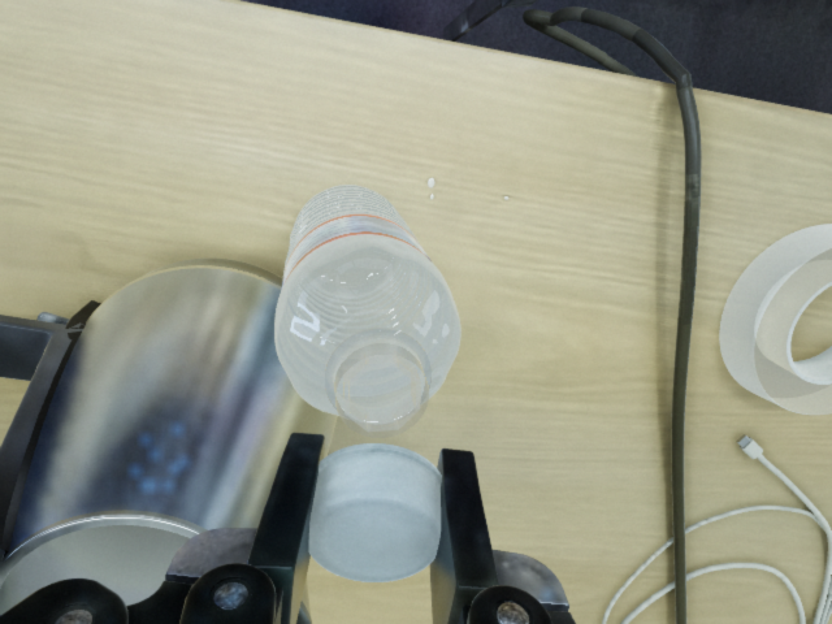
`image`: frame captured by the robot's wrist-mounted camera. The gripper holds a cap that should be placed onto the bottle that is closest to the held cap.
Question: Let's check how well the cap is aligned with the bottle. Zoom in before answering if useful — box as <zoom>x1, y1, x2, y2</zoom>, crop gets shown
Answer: <zoom>210, 280, 520, 590</zoom>
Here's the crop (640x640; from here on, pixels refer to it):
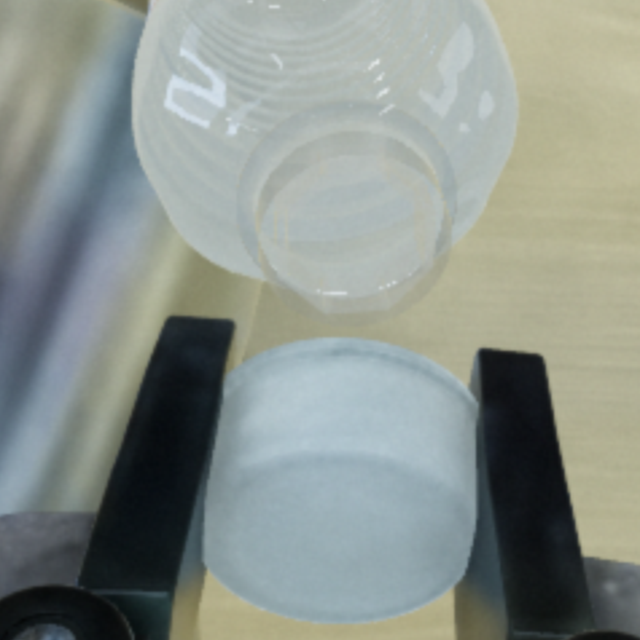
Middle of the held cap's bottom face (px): [343, 439]
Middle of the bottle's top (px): [356, 244]
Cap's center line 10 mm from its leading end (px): [337, 525]
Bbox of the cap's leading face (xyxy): [199, 335, 487, 530]
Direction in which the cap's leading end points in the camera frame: [0.00, -0.53, 0.85]
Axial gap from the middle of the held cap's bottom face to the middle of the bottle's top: 37 mm
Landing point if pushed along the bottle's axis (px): [316, 259]

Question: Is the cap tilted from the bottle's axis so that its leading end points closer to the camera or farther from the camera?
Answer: Closer

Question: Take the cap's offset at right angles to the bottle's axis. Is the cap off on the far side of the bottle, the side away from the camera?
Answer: Yes

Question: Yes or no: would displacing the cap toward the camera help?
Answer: Yes

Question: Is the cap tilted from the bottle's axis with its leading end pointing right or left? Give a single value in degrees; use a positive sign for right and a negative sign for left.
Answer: +10

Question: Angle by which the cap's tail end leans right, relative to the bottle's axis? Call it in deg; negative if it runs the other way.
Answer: -10
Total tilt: 15°
